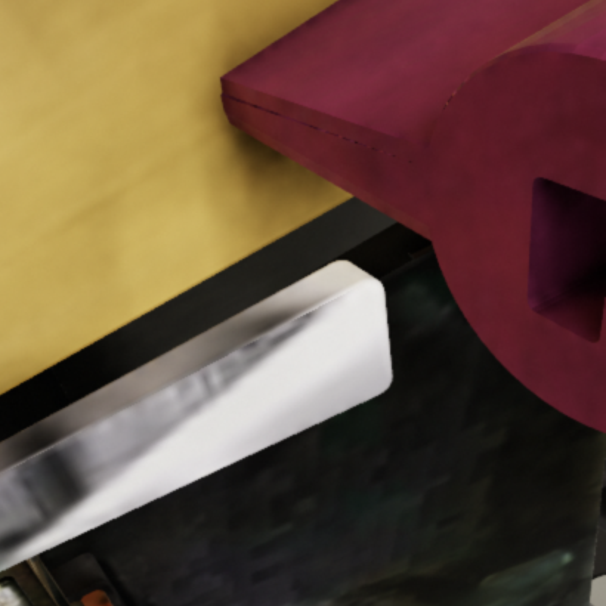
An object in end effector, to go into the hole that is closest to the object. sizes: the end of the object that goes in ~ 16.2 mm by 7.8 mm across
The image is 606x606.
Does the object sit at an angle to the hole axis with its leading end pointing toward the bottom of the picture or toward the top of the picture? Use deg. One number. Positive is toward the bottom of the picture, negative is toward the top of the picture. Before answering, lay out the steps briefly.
Leading end at (376, 317)
30 mm back along its center line: (133, 439)
If it were straight, that would be at (136, 443)
The difference has a component of 4.9 px toward the top of the picture
At about 7.56 px/mm, that's 4.9 / 7.56 = 0.6 mm
Its back end leans asin(0.6 / 30) = 1° that way, so its leading end points toward the bottom of the picture
=> 1

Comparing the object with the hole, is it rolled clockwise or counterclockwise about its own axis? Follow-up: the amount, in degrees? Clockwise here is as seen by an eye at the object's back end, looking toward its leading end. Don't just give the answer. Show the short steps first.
Across its leading end, its midline runs from (365, 262) to (387, 367)
Matched to the hole, that would run from (368, 265) to (384, 365)
So it's rolled about 5° counterclockwise
=> Counterclockwise, 5°

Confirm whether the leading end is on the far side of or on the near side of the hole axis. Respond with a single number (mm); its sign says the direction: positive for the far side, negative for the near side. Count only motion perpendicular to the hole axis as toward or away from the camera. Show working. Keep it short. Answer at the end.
Leading end at (376, 317), hole at (566, 262)
Gap along the axis ≈ 20.3 mm
Pushed straight in, it lands at (569, 217)
Its miss has a component of 26.6 px to the near side
Scale that way ≈ 6.41 px/mm
Offset = 26.6 / 6.41 = 4.1 mm
=> -4.1

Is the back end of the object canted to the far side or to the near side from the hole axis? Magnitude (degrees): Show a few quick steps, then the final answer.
If it were straight, the object would be seen about 69° from end-on
It's seen about 72° from end-on
Its back end leans 72 - 69 = 3° to the far side, so its leading end points to the near side
=> Far side, 3°

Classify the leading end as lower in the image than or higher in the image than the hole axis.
Higher

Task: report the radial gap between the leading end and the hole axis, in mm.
6.0 mm
